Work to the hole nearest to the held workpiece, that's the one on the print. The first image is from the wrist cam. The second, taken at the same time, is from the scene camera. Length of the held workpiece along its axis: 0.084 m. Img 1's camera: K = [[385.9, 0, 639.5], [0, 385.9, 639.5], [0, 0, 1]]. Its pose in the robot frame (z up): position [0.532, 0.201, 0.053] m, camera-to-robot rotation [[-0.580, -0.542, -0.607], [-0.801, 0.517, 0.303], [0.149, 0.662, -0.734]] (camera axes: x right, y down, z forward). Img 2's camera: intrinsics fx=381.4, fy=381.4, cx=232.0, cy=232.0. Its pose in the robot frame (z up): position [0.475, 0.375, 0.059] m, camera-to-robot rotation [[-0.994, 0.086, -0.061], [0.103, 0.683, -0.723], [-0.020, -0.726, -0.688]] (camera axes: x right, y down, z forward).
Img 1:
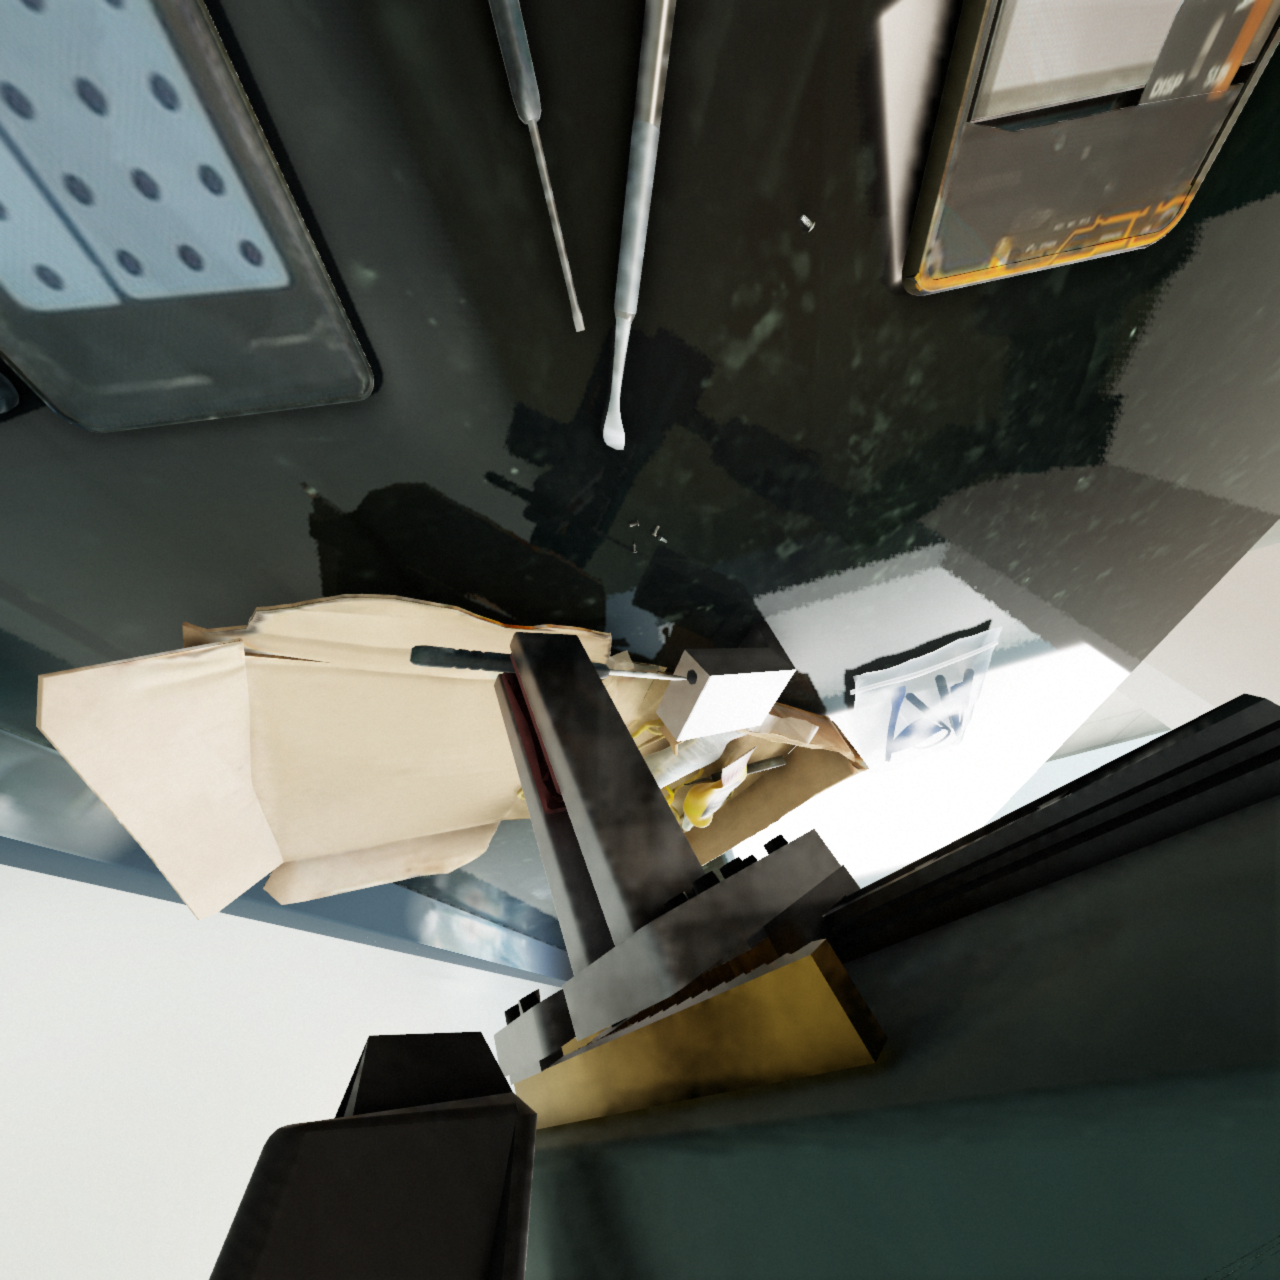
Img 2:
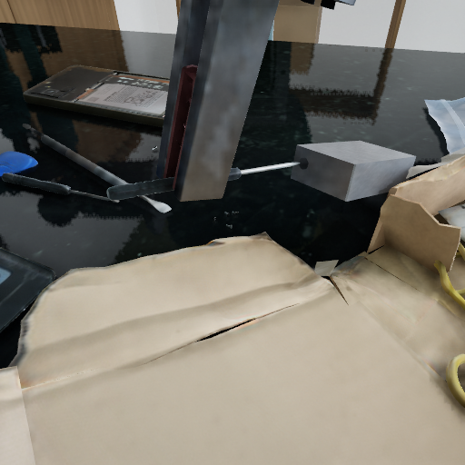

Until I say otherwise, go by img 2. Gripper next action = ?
Swing the held workpiece's back end 2.3° up in the image and 6.5° towards the camera, pivoting on its leading end. Then slide it straight in.
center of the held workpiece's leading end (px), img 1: x=686, y=678
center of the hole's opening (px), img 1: x=691, y=677
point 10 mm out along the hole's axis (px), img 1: x=670, y=678
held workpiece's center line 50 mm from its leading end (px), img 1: x=550, y=667
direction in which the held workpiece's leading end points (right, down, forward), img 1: [0.82, 0.12, 0.56]
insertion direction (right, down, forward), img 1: [0.82, 0.00, 0.57]
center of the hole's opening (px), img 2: x=303, y=163
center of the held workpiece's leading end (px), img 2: x=299, y=163
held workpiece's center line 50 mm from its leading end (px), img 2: x=199, y=179
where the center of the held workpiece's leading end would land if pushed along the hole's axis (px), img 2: x=303, y=162
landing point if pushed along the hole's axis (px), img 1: x=692, y=678
